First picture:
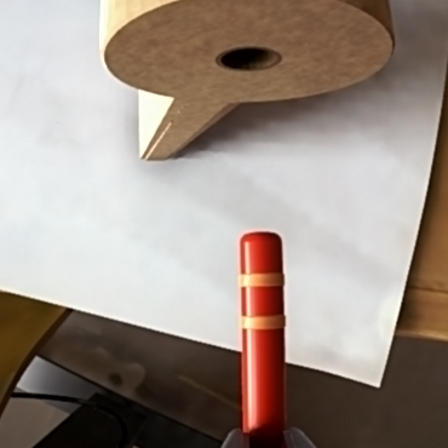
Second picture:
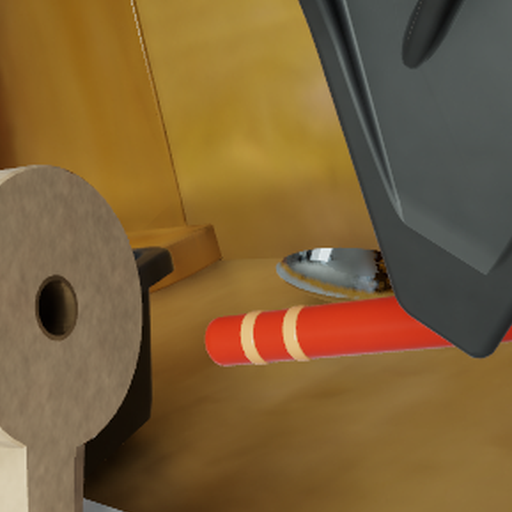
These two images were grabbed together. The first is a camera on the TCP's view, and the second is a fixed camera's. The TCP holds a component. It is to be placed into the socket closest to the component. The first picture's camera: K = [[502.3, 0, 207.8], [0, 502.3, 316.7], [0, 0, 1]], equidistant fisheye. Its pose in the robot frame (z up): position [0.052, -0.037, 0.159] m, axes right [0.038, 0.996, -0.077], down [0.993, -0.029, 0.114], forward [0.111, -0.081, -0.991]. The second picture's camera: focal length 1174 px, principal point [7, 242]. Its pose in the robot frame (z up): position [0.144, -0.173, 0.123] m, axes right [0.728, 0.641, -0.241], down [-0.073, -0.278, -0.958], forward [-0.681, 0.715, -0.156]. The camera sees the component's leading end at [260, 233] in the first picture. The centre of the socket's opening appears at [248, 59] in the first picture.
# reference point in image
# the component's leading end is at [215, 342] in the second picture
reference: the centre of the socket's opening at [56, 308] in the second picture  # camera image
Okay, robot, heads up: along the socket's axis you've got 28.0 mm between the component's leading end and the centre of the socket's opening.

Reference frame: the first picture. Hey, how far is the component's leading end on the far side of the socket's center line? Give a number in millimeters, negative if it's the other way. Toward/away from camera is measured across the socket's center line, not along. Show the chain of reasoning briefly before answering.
The first picture: leading end at [260, 233], socket at [248, 59]
The second picture: leading end at [215, 342], socket at [56, 308]
Let g be the gap along the axis, d the offset away from the first picture's camera, and s the offset to the right in the first picture
s ≈ 0.6 mm
In the first picture it looks 28.3 mm out along the axis: 0.92 g + 0.39 d = 28.3
In the second picture it looks 6.0 mm across the axis (down is positive): 0.95 d - 0.31 s = 6.0
Solving: g = 28.0 mm, d = 6.5 mm
Answer: 6.5
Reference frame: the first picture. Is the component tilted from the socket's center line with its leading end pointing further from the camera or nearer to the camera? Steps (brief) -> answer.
If it were straight, the component would be seen about 87° from end-on
It's seen about 83° from end-on
Its tail end leans 87 - 83 = 4° nearer to the camera, so its leading end points further from the camera
Answer: Further
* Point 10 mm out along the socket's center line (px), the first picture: [251, 117]
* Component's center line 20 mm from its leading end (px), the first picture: [263, 353]
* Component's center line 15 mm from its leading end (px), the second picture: [305, 332]
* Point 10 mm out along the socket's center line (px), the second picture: [105, 305]
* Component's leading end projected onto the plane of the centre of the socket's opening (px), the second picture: [69, 344]
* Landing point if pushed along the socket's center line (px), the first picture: [252, 73]
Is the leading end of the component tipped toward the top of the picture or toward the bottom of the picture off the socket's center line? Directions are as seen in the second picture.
Down
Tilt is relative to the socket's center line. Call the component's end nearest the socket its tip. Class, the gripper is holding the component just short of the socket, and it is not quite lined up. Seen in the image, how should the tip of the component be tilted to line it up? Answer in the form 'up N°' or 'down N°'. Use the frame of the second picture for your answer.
up 4°
